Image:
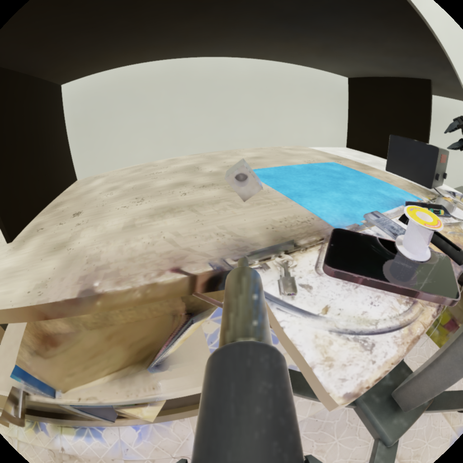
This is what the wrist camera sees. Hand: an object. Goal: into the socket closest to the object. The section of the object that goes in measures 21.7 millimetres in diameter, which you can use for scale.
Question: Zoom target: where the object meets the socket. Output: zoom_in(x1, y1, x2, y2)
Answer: zoom_in(130, 150, 390, 410)
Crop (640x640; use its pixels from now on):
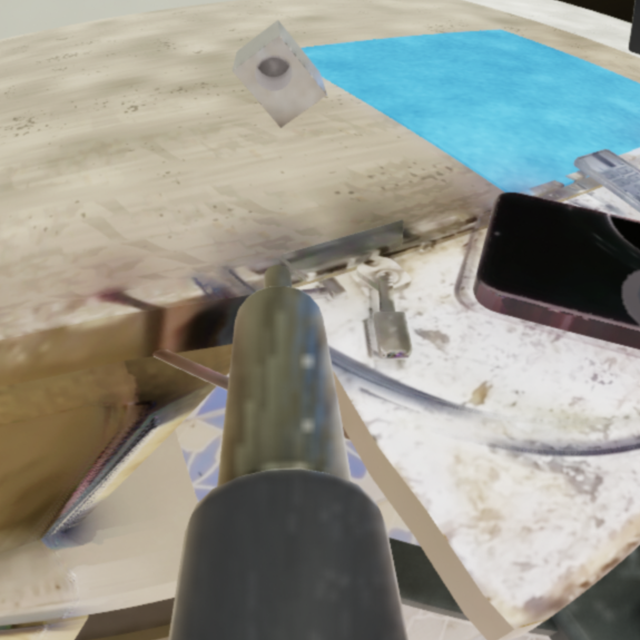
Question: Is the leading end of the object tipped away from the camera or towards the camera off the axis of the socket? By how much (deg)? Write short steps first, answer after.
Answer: If it were straight, the object would be seen about 39° from end-on
It's seen about 27° from end-on
Its rear end leans 39 - 27 = 12° towards the camera, so its leading end points away from the camera
So: Away, 12°
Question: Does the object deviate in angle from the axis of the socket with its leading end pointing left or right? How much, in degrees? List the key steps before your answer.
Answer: Leading end at (277, 276)
50 mm back along its center line: (281, 382)
If it were straight, that would be at (278, 416)
The difference has a component of 3.0 px right
At about 4.65 px/mm, that's 3.0 / 4.65 = 0.6 mm
Its rear end leans asin(0.6 / 50) = 1° that way, so its leading end points left
So: Left, 1°
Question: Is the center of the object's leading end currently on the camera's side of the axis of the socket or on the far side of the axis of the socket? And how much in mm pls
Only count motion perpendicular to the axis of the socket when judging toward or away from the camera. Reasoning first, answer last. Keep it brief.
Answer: Leading end at (277, 276), socket at (273, 73)
Gap along the axis ≈ 202.6 mm
Pushed straight in, it lands at (274, 73)
Its miss has a component of 0.2 px away from the camera
Scale that way ≈ 1.49 px/mm
Offset = 0.2 / 1.49 = 0.1 mm
So: Far side, 0.1 mm
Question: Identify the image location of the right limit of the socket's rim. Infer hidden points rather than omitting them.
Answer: (292, 73)
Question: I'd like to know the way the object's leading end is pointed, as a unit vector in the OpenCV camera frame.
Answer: [0.03, -0.31, 0.95]
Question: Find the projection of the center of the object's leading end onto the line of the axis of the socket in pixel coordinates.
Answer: (276, 276)
